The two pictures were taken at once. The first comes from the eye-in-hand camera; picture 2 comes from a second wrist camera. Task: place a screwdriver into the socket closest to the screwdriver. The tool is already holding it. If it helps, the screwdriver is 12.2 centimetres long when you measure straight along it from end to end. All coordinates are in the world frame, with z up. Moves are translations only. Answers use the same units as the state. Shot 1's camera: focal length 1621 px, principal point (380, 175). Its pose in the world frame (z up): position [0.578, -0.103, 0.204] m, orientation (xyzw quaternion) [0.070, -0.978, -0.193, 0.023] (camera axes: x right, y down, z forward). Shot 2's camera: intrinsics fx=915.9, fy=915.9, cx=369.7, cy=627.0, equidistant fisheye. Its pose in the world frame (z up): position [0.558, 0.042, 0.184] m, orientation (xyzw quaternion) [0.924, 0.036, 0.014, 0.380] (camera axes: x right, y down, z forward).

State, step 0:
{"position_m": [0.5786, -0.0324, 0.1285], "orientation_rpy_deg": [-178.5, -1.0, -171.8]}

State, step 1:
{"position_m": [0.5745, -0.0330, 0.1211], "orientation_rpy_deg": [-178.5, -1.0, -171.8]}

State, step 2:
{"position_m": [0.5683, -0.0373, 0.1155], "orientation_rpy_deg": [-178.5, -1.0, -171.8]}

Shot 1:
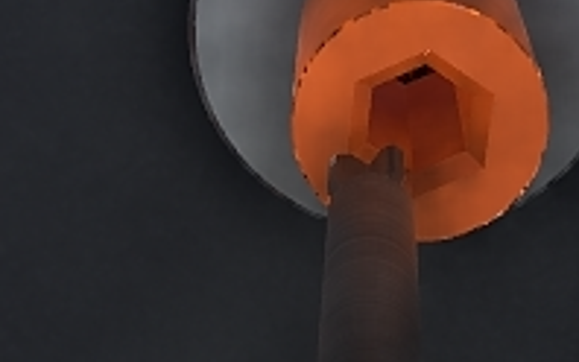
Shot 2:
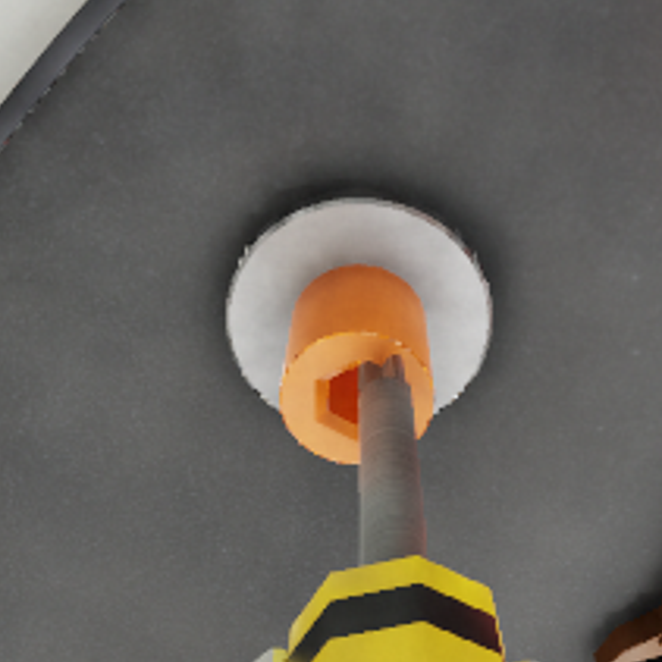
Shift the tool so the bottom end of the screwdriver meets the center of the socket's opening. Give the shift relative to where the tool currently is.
[-0.0043, -0.0065, -0.0003]
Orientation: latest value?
[-178.5, -1.0, -171.8]
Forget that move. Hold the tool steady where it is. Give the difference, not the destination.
[0.0000, 0.0000, 0.0000]
